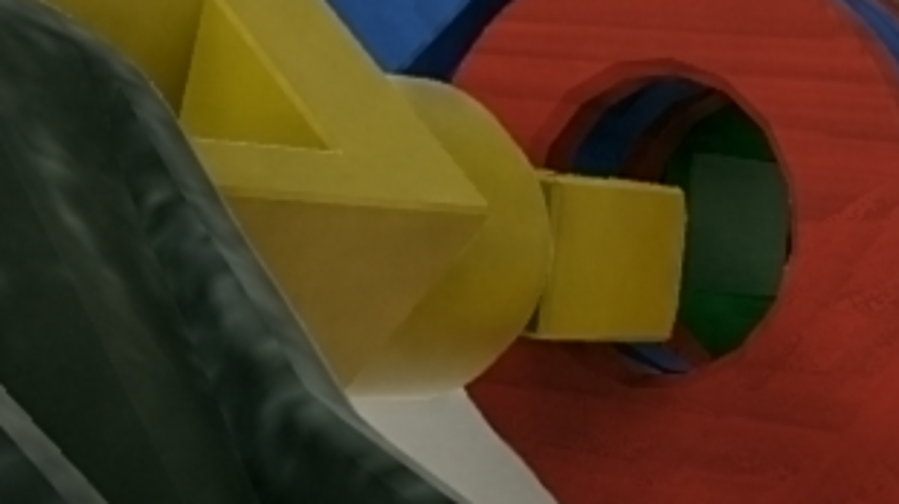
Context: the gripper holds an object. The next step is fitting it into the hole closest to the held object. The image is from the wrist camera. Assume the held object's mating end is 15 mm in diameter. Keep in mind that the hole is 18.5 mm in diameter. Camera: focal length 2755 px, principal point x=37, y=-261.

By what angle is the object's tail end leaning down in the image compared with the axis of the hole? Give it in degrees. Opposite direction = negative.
1
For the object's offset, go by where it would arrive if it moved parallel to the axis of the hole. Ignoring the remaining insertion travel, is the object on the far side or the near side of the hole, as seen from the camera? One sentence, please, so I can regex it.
It is on the far side.
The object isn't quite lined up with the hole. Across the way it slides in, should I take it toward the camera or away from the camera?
toward
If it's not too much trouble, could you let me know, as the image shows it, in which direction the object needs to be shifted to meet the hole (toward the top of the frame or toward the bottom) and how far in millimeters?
Toward the top of the frame, 2 mm
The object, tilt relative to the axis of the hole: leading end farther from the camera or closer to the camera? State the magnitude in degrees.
0 degrees
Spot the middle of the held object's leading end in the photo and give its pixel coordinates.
x=597, y=249
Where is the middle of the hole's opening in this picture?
x=650, y=221
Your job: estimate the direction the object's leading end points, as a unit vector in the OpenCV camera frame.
[0.70, 0.16, 0.70]
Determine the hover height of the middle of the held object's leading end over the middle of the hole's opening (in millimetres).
3 mm
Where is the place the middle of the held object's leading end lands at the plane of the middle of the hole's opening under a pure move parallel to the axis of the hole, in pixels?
x=624, y=251
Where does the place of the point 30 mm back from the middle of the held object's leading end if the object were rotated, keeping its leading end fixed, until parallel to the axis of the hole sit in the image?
x=289, y=223
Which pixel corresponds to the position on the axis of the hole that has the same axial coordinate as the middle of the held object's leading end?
x=623, y=219
